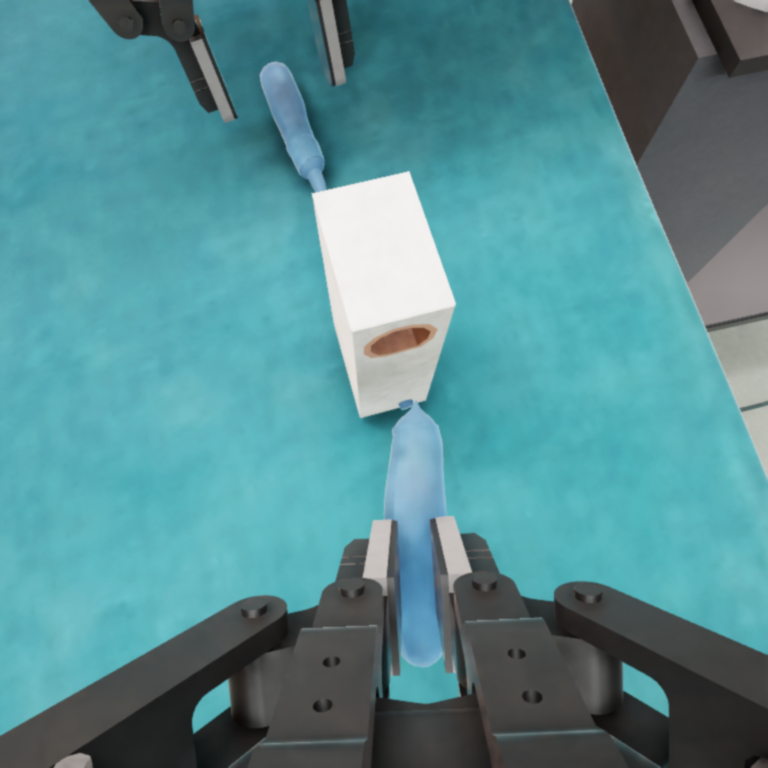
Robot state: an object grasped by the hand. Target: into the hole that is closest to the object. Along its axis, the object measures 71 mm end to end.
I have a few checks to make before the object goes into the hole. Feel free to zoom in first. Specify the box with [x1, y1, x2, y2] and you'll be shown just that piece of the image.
[250, 240, 700, 690]
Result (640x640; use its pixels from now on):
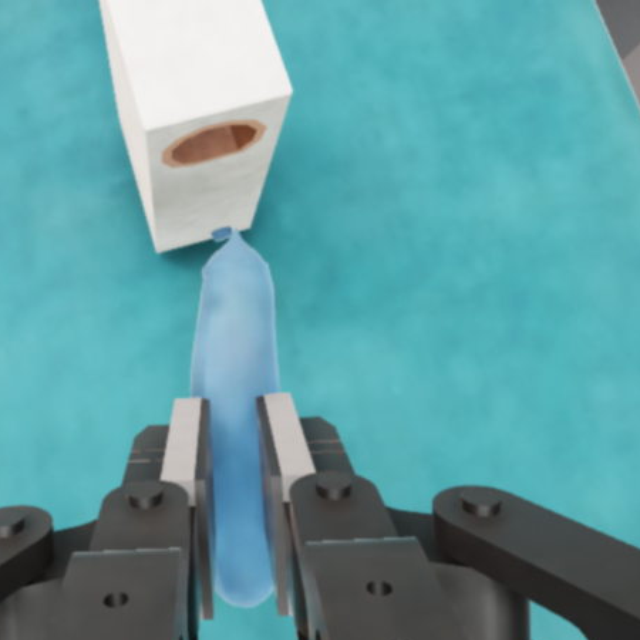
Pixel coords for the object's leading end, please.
(236, 226)
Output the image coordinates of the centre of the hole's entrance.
(214, 144)
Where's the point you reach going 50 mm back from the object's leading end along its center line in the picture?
(233, 483)
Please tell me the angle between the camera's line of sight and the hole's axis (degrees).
70°
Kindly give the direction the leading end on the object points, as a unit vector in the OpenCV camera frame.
[0.03, -0.96, 0.26]
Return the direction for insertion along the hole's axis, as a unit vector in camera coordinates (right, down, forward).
[-0.27, -0.92, 0.29]
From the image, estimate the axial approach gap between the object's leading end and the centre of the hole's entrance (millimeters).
15.8 mm
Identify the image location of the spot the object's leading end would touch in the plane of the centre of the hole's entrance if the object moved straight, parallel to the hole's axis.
(214, 157)
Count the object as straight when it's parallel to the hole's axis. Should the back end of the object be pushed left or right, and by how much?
Right, 17°
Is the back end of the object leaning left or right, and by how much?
Left, 17°
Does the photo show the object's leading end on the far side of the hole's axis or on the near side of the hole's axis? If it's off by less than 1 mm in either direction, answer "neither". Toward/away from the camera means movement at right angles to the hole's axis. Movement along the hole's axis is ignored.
far side
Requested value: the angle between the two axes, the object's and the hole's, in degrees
17°
